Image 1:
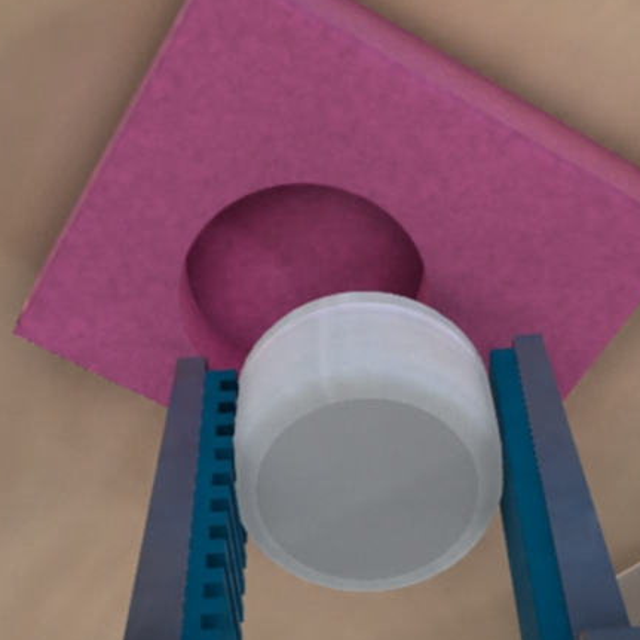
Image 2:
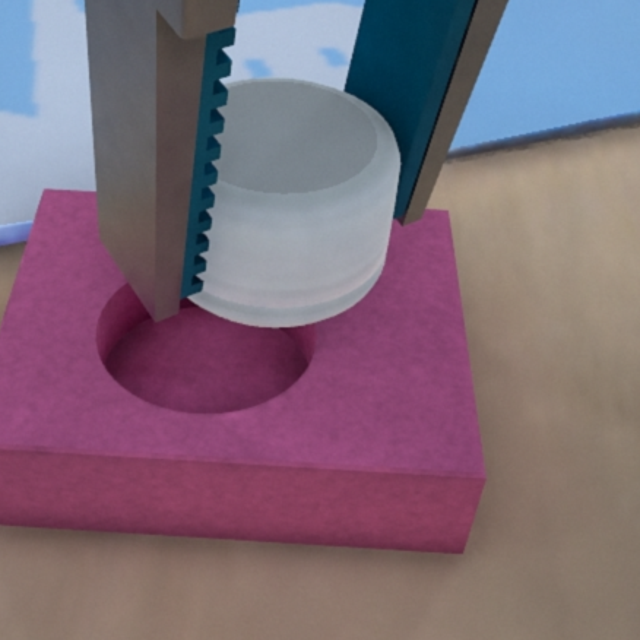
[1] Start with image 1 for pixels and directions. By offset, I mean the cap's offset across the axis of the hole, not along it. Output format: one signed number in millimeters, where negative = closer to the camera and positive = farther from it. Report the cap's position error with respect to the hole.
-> 5.5
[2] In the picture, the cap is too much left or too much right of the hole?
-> Too much right
